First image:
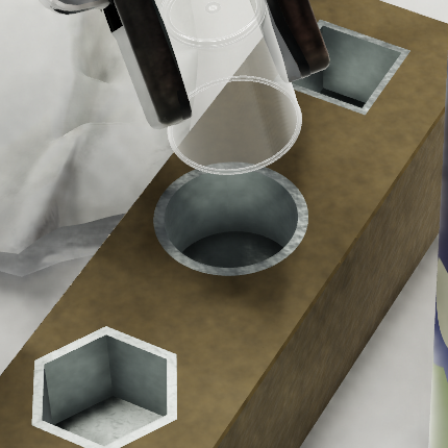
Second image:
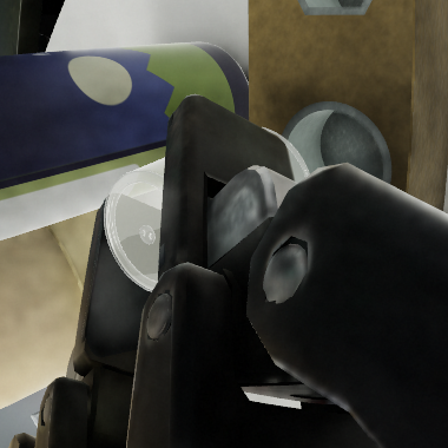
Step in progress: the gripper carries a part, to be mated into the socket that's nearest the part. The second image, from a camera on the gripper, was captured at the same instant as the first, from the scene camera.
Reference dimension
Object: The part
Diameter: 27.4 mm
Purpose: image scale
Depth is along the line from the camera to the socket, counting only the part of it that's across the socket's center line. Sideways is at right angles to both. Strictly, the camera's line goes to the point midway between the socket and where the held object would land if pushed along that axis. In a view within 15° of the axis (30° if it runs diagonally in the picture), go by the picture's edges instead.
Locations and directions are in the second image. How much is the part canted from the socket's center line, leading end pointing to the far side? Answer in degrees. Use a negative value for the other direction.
6

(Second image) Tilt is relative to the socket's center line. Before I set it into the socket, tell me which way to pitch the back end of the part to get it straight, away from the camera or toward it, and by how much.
Away from the camera by 6°

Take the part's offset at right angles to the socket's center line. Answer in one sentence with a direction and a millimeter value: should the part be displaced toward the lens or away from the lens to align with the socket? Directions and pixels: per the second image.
It should be displaced 2 mm toward the lens.

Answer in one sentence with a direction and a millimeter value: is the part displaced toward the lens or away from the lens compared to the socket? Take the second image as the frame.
It is displaced 2 mm away from the lens.

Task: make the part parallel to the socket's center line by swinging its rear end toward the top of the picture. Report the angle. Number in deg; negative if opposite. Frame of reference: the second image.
0
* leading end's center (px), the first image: [234, 126]
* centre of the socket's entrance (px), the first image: [231, 217]
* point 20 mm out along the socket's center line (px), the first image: [227, 152]
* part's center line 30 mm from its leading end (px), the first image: [214, 18]
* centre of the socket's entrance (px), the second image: [331, 165]
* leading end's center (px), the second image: [254, 190]
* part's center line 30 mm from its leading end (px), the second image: [158, 230]
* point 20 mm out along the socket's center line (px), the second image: [290, 185]
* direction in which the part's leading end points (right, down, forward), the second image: [0.53, -0.07, 0.85]
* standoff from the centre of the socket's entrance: 30 mm
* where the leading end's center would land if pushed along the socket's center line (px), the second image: [322, 159]
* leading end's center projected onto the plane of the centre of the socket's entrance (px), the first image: [239, 225]

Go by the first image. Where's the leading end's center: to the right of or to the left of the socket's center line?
right
